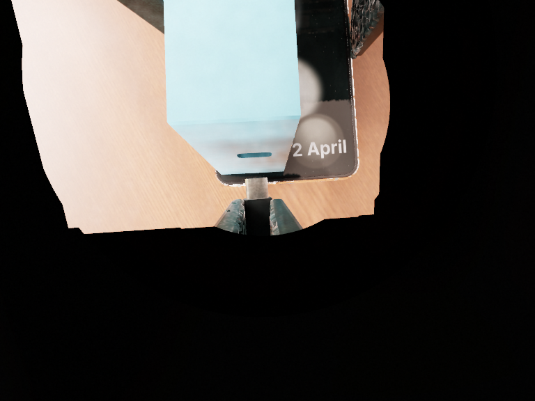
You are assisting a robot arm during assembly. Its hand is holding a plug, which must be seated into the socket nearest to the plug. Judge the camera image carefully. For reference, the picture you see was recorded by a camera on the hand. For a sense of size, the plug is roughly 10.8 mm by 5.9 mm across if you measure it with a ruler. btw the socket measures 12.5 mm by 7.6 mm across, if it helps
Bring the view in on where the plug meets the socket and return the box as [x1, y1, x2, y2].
[200, 130, 320, 250]
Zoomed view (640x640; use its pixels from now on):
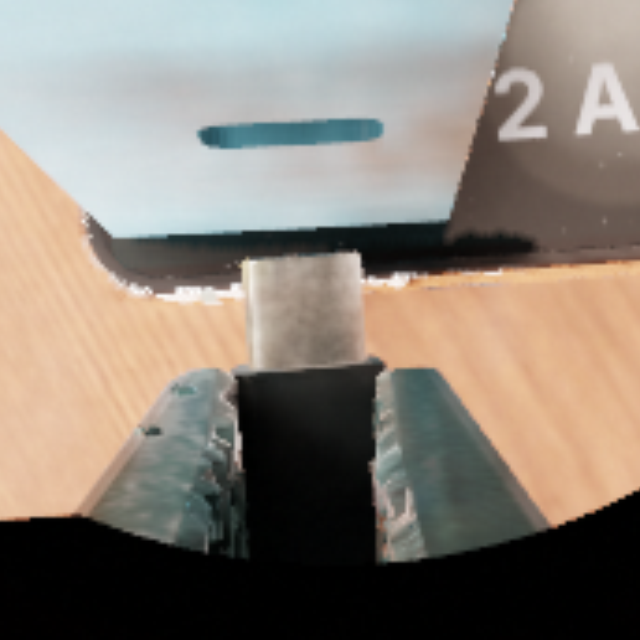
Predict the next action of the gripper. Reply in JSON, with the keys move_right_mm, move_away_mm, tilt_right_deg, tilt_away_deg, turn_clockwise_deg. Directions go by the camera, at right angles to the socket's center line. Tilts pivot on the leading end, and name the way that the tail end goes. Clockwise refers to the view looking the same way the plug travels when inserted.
{"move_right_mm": -0.2, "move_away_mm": -2.0, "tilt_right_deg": -1, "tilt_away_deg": -12, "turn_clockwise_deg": -10}
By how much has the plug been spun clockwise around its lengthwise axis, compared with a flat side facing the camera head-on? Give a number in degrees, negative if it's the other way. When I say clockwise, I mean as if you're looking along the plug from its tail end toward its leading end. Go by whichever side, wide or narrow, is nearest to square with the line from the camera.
8.1
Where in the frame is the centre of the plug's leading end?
(300, 255)
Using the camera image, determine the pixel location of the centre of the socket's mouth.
(291, 134)
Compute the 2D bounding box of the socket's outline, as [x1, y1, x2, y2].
[197, 118, 384, 148]
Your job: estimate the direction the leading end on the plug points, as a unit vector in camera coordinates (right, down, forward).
[-0.06, -0.99, -0.15]
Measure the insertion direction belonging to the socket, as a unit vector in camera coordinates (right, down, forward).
[-0.05, -1.00, 0.07]
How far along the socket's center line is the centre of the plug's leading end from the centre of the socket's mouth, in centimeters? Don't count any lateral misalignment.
0.8 cm
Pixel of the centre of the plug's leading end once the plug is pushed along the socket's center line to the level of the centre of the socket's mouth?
(295, 140)
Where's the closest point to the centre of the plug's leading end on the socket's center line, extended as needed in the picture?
(296, 251)
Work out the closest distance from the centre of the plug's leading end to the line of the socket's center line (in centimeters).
0.2
